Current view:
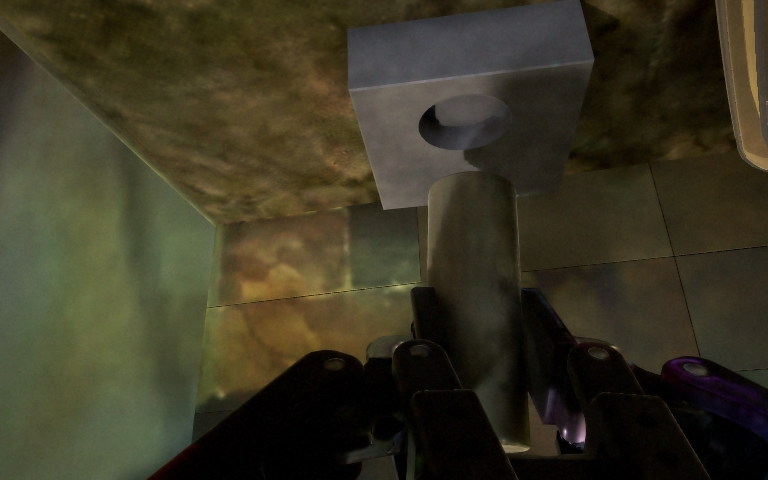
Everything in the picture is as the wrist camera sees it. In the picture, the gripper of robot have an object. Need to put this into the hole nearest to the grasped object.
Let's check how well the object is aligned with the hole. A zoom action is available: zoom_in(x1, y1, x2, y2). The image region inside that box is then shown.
zoom_in(280, 20, 740, 480)
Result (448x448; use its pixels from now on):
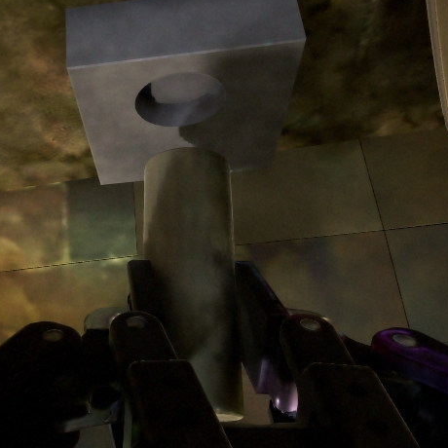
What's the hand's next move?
Swing the object's back end 5° right, pivoting on its leading end. Move the object 6 mm closer to the camera. Then push it straight in.
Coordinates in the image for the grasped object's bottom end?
(186, 167)
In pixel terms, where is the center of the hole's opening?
(180, 101)
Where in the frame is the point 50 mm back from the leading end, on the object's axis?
(189, 317)
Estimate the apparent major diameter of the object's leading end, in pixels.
85 px
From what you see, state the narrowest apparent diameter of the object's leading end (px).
41 px
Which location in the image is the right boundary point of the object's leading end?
(229, 165)
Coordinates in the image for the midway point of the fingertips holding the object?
(186, 292)
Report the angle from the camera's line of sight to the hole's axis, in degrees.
54°
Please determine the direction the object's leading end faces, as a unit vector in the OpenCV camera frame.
[0.05, -0.90, 0.42]
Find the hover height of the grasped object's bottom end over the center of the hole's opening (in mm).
22 mm
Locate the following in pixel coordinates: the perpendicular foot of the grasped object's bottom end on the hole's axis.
(186, 158)
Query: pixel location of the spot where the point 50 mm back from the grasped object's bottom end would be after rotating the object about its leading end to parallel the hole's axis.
(204, 316)
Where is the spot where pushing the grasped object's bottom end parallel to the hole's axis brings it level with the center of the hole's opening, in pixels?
(180, 111)
